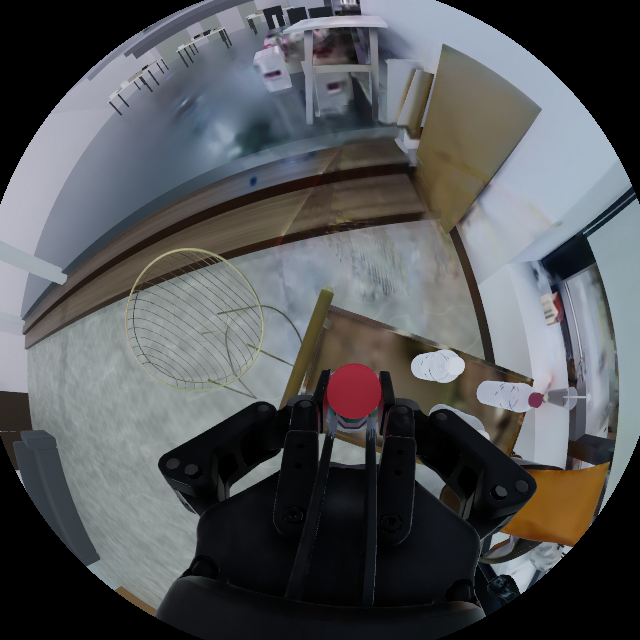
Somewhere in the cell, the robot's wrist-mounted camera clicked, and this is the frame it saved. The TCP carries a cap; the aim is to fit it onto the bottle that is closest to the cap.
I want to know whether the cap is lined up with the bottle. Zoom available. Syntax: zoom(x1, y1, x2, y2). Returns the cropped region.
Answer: zoom(310, 320, 440, 450)
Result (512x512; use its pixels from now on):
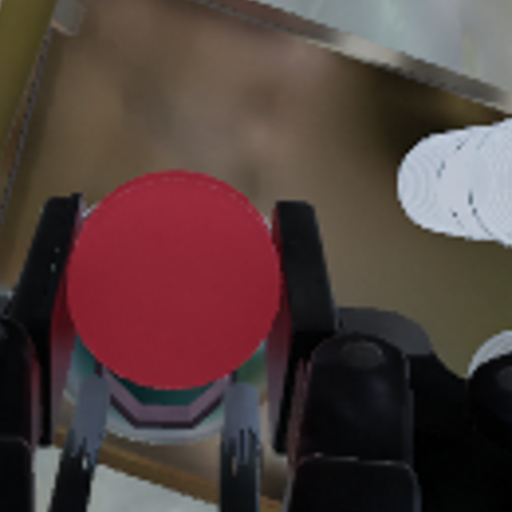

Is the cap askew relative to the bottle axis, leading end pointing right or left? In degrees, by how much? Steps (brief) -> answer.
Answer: Leading end at [174, 272]
20 mm back along its center line: [173, 286]
If it were straight, that would be at [172, 286]
The difference has a component of 1.4 px right
At about 7.26 px/mm, that's 1.4 / 7.26 = 0.2 mm
Its tail end leans asin(0.2 / 20) = 1° that way, so its leading end points left
So: 1° left

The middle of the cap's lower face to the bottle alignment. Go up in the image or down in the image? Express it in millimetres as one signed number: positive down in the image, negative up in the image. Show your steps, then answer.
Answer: Leading end at [174, 272], bottle at [167, 361]
Gap along the axis ≈ 7.6 mm
Pushed straight on, it lands at [175, 268]
Its miss has a component of 93.1 px up in the image
Scale that way ≈ 5.81 px/mm
Offset = 93.1 / 5.81 = 16.0 mm
So: +16.0

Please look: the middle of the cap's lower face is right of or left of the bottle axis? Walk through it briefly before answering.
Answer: Leading end at [174, 272], bottle at [167, 361]
Gap along the axis ≈ 7.6 mm
Pushed straight on, it lands at [175, 268]
Its miss has a component of 7.3 px right
Scale that way ≈ 5.97 px/mm
Offset = 7.3 / 5.97 = 1.2 mm
So: Right
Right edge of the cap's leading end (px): [277, 270]
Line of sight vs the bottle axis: 11°
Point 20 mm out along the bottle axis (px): [164, 386]
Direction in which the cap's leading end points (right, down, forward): [0.15, 0.20, 0.97]
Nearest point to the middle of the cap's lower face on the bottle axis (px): [166, 370]
